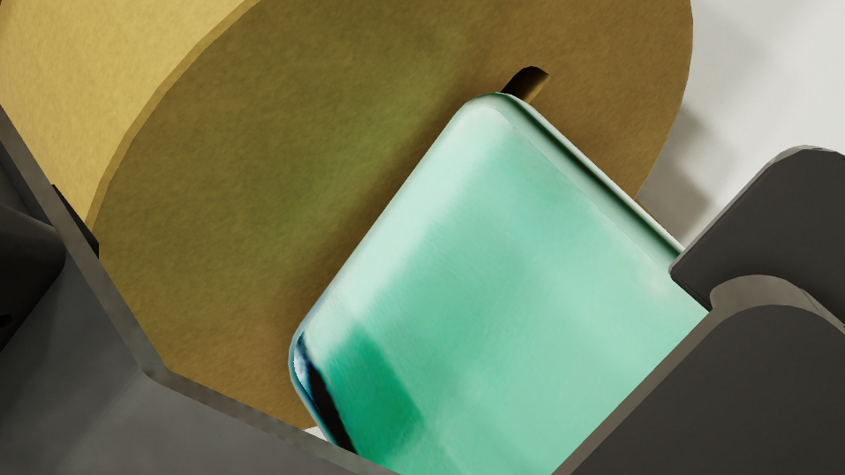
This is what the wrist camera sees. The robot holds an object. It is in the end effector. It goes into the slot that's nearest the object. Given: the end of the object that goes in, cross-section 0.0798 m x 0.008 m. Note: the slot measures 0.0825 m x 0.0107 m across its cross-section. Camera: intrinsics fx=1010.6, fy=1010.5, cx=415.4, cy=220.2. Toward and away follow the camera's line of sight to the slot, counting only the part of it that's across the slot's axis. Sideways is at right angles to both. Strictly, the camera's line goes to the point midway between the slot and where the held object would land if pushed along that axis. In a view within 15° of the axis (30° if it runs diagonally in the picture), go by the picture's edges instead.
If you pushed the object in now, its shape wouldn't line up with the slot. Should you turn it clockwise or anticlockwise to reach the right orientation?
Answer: Turn it clockwise.
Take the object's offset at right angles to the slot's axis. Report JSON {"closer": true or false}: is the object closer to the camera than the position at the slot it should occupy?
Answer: {"closer": true}
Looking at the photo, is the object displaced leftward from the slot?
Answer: Yes
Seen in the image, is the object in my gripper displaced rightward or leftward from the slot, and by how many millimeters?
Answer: Leftward, 8.8 mm
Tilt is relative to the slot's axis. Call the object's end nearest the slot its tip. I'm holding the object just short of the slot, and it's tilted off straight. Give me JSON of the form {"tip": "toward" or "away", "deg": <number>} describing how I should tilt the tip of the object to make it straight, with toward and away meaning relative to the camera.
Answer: {"tip": "toward", "deg": 2}
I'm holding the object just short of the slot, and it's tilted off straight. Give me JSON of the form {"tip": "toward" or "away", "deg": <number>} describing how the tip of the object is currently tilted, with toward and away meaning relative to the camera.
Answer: {"tip": "away", "deg": 2}
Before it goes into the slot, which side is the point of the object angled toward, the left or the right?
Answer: It's angled toward the left.
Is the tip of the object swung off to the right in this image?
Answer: No.
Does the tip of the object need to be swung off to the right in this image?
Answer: Yes.
